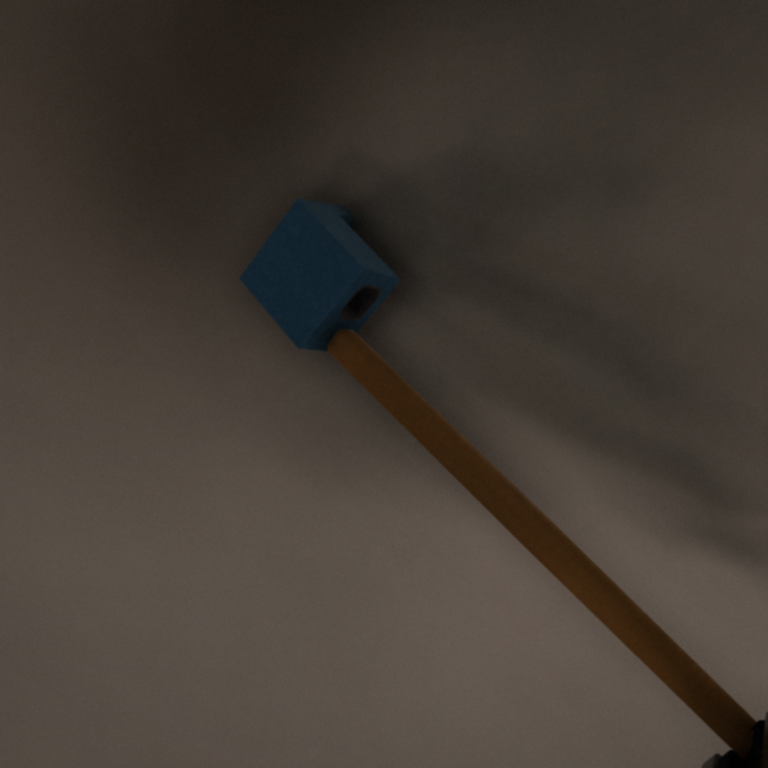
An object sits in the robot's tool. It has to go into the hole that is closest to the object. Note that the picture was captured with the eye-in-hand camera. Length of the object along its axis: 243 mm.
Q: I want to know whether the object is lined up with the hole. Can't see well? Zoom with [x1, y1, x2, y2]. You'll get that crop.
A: [230, 270, 400, 440]
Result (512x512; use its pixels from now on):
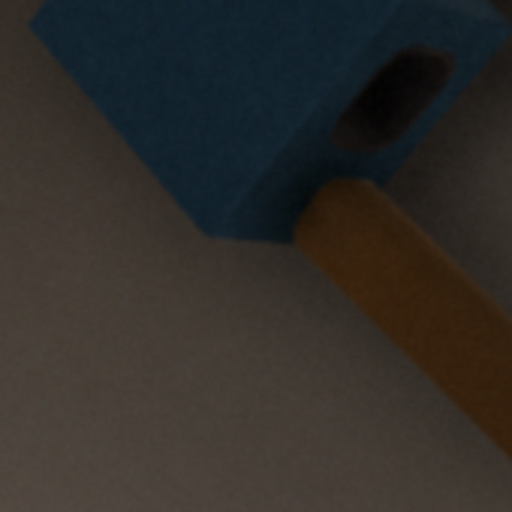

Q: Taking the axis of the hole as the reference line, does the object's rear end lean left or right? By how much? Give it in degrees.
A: 4° right

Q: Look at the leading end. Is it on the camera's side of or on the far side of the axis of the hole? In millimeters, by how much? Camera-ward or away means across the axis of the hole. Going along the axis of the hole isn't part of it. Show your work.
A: Leading end at (326, 206), hole at (393, 100)
Gap along the axis ≈ 1.3 mm
Pushed straight in, it lands at (316, 194)
Its miss has a component of 18.2 px away from the camera
Scale that way ≈ 5.76 px/mm
Offset = 18.2 / 5.76 = 3.2 mm
So: 3.2 mm to the far side
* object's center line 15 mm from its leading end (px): (458, 335)
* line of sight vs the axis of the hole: 64°
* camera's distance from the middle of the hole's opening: 16.5 cm
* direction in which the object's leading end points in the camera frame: [-0.67, -0.66, 0.33]
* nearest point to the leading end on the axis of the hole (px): (404, 112)
